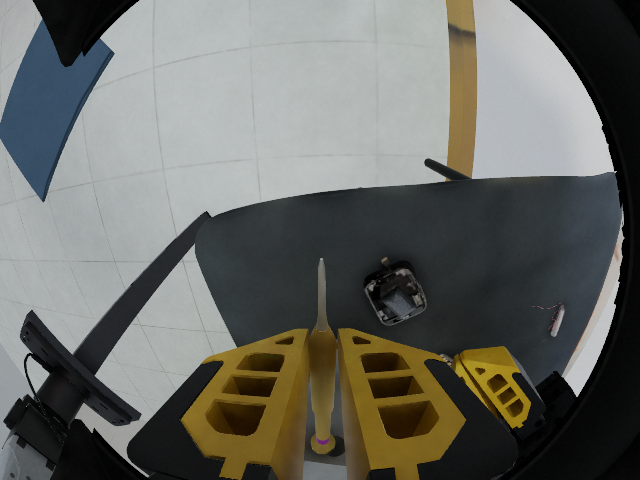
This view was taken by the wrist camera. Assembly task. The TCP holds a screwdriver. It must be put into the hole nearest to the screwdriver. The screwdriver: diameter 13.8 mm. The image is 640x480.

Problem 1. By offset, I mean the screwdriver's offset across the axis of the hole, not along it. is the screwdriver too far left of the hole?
yes

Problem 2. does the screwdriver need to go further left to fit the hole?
no

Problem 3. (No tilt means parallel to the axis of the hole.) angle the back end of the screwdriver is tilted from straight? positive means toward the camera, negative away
+3°
